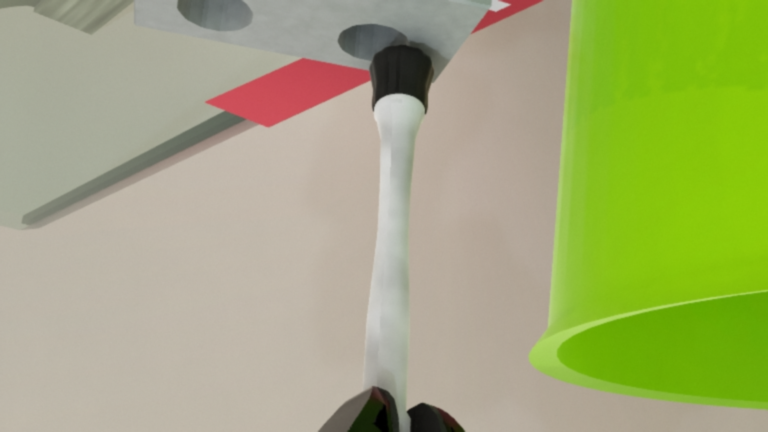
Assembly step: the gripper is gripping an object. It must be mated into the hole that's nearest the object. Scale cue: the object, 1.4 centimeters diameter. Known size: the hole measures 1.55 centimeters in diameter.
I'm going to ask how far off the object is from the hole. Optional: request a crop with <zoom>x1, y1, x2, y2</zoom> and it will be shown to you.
<zoom>290, 0, 580, 290</zoom>
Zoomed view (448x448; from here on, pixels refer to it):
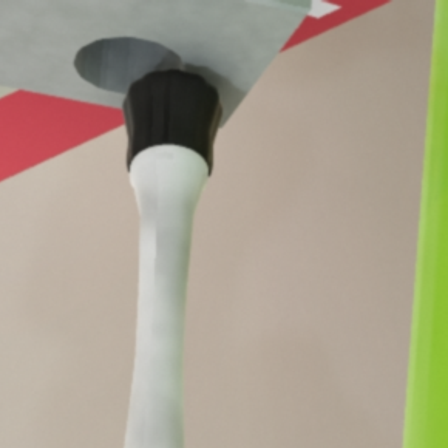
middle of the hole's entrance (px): (129, 66)
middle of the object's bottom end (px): (172, 101)
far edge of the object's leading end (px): (169, 135)
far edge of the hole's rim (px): (128, 94)
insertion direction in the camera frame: [0.06, -0.95, 0.32]
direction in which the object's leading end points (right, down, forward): [0.05, -0.84, 0.55]
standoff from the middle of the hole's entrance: 3 mm
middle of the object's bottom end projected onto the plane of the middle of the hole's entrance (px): (174, 82)

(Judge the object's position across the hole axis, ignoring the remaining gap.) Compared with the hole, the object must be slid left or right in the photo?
Left

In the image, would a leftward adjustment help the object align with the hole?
Yes

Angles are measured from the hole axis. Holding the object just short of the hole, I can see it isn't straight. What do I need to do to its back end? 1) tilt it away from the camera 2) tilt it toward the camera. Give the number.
1

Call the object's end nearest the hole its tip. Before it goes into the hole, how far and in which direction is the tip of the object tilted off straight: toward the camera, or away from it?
15° away from the camera

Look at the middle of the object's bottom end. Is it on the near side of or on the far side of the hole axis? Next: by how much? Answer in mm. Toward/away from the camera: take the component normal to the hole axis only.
far side, 4 mm
